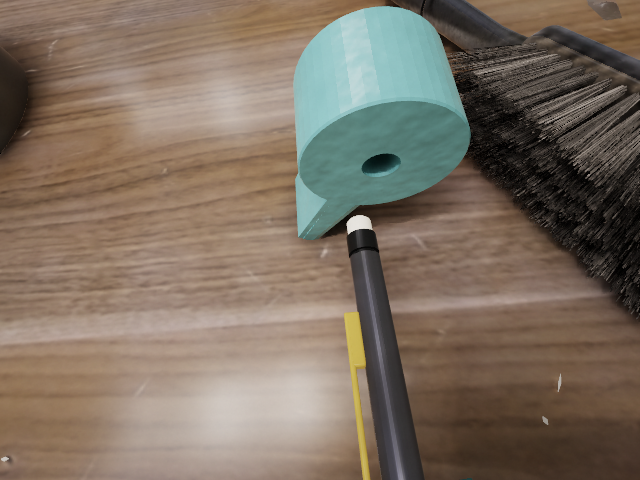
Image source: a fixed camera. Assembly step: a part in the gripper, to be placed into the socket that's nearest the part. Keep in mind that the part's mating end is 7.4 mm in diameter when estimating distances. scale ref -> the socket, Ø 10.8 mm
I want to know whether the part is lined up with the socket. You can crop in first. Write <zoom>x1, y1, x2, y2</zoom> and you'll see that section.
<zoom>240, 120, 460, 340</zoom>
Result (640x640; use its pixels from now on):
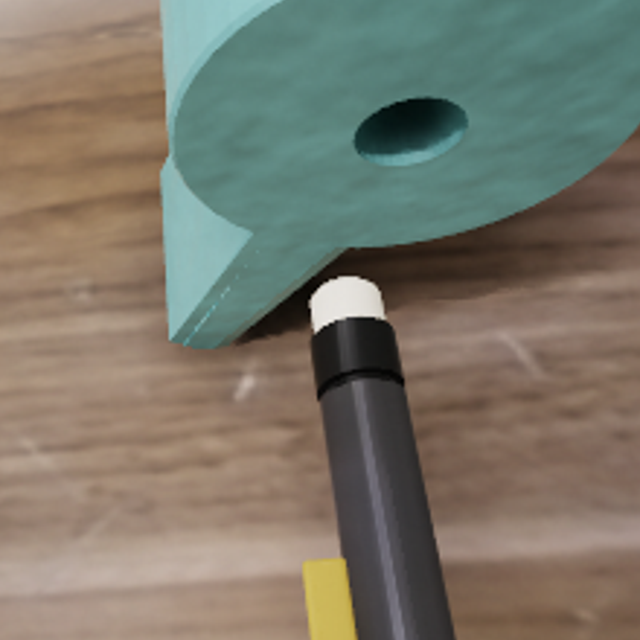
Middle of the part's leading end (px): [344, 293]
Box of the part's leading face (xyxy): [309, 272, 378, 313]
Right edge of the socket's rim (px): [468, 122]
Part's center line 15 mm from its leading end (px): [370, 445]
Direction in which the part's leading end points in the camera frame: [-0.07, -0.84, 0.53]
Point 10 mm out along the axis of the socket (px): [426, 225]
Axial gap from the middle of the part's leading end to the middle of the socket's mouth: 15.8 mm
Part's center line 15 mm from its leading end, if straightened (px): [365, 456]
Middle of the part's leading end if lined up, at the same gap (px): [436, 282]
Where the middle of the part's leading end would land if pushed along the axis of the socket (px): [324, 144]
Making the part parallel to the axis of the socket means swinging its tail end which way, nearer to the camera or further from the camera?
Further
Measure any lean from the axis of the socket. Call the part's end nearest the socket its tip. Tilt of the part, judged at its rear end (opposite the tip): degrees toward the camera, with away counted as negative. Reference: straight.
10°
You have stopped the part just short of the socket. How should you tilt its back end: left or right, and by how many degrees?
Left, 2°
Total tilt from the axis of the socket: 11 degrees
